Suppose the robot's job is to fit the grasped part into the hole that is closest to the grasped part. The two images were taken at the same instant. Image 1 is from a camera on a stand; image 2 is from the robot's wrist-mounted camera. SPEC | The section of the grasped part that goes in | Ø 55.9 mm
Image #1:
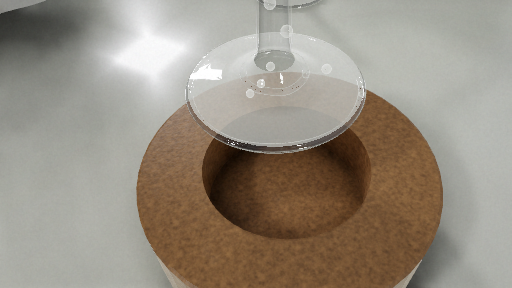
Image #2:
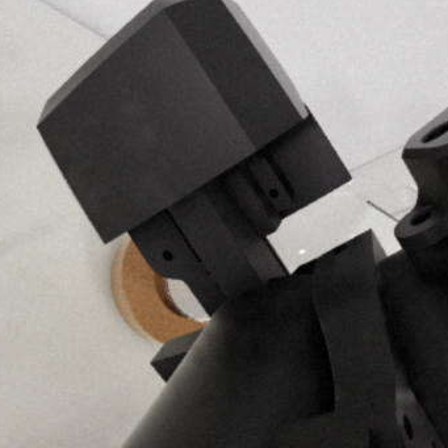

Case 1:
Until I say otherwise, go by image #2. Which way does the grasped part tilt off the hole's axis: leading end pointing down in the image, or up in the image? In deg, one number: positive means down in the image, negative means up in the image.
0

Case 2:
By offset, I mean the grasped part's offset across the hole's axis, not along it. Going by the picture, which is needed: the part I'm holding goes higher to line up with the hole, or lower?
higher

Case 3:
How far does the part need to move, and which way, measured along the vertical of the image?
3.0 mm toward the top

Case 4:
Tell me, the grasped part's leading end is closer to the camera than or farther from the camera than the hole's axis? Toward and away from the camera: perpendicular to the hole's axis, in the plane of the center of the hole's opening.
closer

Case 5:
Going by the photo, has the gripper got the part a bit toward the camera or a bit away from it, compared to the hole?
A bit toward the camera, 7.3 mm.

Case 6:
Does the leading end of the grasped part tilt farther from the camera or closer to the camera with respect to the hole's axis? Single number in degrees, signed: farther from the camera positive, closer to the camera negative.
0
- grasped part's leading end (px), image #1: (274, 88)
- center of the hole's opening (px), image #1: (285, 163)
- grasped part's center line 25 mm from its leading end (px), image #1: (273, 16)
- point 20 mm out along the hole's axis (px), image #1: (285, 123)
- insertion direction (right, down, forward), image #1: [0.05, 0.67, 0.74]
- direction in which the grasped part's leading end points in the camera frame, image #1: [0.04, 0.67, 0.74]
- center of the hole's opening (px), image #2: (193, 277)
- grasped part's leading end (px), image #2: (204, 280)
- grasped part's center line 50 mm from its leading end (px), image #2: (247, 271)
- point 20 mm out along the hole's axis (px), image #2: (206, 275)
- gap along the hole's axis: 28.9 mm
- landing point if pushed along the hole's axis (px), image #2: (184, 283)
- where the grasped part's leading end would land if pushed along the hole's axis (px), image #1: (275, 148)
